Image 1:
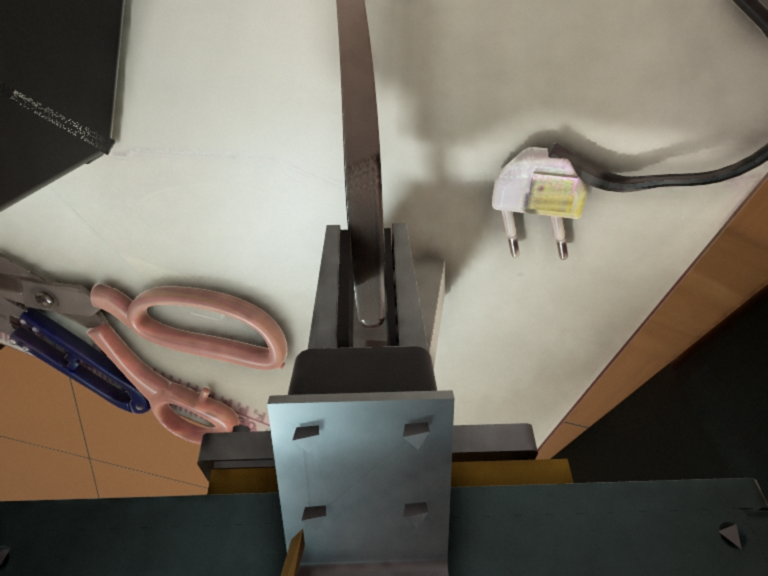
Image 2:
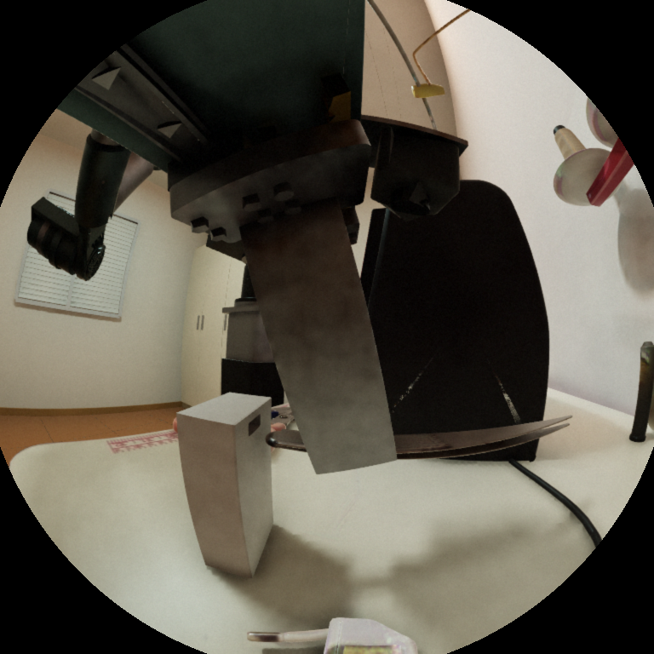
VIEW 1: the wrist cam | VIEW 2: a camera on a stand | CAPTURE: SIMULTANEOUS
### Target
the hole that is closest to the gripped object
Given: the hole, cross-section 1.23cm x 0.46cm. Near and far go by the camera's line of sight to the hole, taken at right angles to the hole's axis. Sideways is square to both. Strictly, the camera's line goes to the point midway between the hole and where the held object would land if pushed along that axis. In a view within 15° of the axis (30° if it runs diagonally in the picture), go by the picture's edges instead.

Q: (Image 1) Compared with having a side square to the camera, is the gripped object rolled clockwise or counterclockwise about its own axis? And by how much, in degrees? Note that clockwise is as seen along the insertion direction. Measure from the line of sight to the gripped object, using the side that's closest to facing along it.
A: 1.5° clockwise
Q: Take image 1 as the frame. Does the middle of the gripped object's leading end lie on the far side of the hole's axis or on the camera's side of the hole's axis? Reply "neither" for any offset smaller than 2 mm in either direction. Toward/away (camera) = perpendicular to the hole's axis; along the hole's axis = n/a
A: far side
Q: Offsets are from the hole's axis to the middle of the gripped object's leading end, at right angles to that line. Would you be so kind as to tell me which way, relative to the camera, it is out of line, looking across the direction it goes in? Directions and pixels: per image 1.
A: Away from the camera
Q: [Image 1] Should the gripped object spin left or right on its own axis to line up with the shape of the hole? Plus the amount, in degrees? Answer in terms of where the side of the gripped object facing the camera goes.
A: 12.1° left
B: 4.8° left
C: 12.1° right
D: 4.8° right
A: A
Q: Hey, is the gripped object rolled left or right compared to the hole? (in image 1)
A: right
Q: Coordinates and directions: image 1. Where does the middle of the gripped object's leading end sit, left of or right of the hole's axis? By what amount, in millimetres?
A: 2.9 mm left
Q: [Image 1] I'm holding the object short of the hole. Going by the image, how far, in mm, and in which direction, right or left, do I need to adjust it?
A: 2.9 mm, right
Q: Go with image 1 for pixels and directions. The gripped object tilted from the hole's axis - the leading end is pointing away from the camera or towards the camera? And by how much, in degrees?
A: 1.3° towards
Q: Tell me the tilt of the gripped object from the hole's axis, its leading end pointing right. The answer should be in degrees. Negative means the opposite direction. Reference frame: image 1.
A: -0.4
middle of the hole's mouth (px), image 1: [381, 345]
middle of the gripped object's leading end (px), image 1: [372, 329]
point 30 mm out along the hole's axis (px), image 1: [376, 269]
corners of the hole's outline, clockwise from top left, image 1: [365, 339], [400, 342], [398, 350], [362, 348]
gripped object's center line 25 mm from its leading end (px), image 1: [367, 265]
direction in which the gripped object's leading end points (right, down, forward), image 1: [0.05, 0.85, 0.52]
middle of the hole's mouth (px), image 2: [254, 424]
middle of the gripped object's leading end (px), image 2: [265, 436]
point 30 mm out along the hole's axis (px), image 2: [349, 432]
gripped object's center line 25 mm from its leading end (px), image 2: [339, 444]
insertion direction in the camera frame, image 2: [-1.00, -0.05, 0.04]
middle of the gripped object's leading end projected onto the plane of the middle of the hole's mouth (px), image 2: [258, 435]
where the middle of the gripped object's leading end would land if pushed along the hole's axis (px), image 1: [372, 334]
